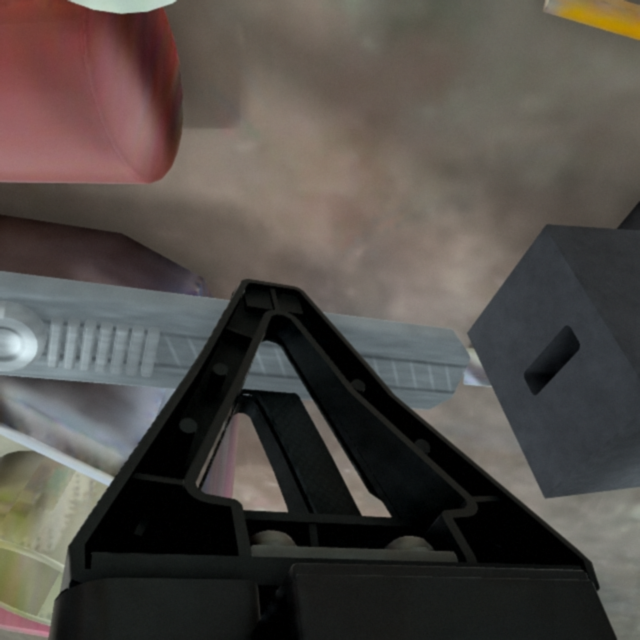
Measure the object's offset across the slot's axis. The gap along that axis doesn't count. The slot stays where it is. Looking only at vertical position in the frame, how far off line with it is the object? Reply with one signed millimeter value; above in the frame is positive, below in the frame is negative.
-2 mm

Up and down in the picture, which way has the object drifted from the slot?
Down

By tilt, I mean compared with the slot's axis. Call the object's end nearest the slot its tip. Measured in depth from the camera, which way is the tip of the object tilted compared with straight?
Toward the camera

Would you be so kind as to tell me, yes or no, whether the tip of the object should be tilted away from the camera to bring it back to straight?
Yes

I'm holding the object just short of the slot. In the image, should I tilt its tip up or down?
Up

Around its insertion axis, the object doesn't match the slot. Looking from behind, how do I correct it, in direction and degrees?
Clockwise by 17°
